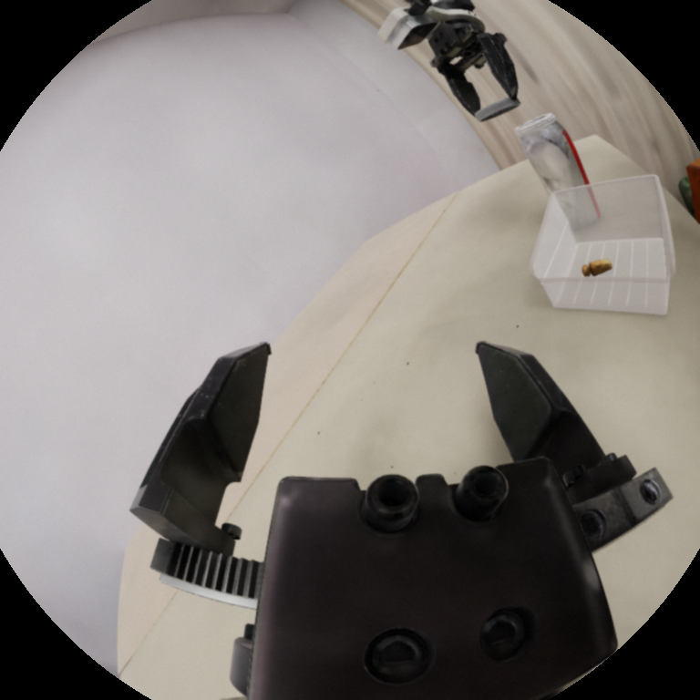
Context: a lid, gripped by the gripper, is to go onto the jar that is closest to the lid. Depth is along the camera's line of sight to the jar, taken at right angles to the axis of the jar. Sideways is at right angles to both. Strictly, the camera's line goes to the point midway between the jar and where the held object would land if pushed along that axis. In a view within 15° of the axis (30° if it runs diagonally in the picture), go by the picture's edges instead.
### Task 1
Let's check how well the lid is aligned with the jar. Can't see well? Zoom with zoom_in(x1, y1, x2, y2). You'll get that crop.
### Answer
zoom_in(460, 20, 590, 150)
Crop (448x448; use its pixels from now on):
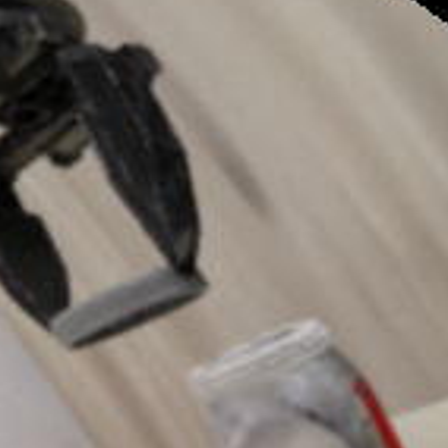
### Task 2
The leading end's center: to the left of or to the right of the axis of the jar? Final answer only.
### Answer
Left
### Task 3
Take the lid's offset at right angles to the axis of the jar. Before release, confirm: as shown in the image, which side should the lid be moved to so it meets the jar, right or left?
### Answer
Right
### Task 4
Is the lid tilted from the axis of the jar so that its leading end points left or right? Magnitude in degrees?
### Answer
3.3° left
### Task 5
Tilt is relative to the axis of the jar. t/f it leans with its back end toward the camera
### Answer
false
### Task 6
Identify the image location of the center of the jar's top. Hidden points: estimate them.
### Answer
(251,345)
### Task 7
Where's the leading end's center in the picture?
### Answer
(137,319)
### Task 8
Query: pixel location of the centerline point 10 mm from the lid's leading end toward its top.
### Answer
(118,290)
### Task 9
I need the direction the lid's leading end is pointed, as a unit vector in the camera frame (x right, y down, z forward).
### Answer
[0.55, 0.75, 0.38]
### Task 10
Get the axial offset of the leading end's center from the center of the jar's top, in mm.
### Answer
20.0
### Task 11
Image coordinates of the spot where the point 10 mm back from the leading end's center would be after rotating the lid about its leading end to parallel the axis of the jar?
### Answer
(117,291)
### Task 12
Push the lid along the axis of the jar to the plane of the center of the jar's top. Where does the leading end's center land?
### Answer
(176,376)
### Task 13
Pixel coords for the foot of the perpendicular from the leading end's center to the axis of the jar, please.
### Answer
(211,283)
